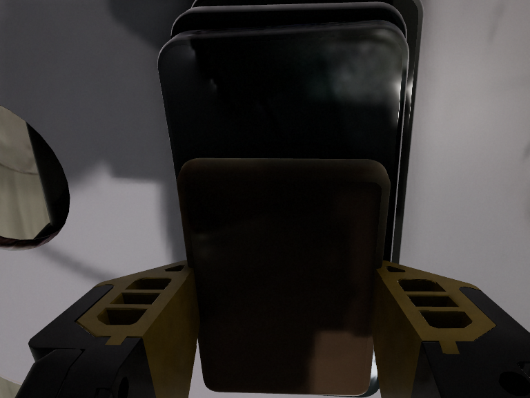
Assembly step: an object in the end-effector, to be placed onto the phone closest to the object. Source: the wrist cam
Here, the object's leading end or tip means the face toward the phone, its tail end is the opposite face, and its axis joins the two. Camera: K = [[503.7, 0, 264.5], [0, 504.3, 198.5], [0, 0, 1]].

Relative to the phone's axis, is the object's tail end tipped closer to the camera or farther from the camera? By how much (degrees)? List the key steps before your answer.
If it were straight, the object would be seen about 40° from end-on
It's seen about 39° from end-on
Its tail end leans 40 - 39 = 1° closer to the camera, so its leading end points farther from the camera
Answer: Closer, 1 degree
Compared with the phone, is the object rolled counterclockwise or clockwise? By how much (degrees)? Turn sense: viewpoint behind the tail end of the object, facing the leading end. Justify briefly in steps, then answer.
Across its leading end, its midline runs from [197, 277] to [373, 278]
Matched to the phone, that would run from [197, 279] to [373, 276]
So it's rolled about 1° clockwise
Answer: Clockwise, 1 degree
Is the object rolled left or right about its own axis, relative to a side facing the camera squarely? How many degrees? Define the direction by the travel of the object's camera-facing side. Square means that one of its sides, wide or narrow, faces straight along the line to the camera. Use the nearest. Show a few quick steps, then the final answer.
Across its leading end, its midline runs from [197, 277] to [373, 278]
Square to the camera, that would run from [197, 275] to [373, 280]
So it's rolled about 2° left
Answer: Left, 2 degrees
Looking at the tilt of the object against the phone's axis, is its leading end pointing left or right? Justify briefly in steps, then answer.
Leading end at [284, 278]
10 mm back along its center line: [284, 297]
If it were straight, that would be at [281, 297]
The difference has a component of 2.7 px right
At about 3.01 px/mm, that's 2.7 / 3.01 = 0.9 mm
Its tail end leans asin(0.9 / 10) = 5° that way, so its leading end points left
Answer: Left
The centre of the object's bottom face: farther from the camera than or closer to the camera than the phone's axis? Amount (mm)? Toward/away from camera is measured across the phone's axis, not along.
Farther, 6.1 mm
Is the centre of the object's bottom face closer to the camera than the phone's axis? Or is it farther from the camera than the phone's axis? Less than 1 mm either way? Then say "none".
Farther
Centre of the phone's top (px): [285, 252]
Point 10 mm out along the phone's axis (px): [282, 270]
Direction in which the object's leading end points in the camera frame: [0.05, -0.50, 0.87]
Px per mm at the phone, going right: 2.8
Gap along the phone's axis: 6.6 mm
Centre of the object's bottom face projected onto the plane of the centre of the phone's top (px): [286, 266]
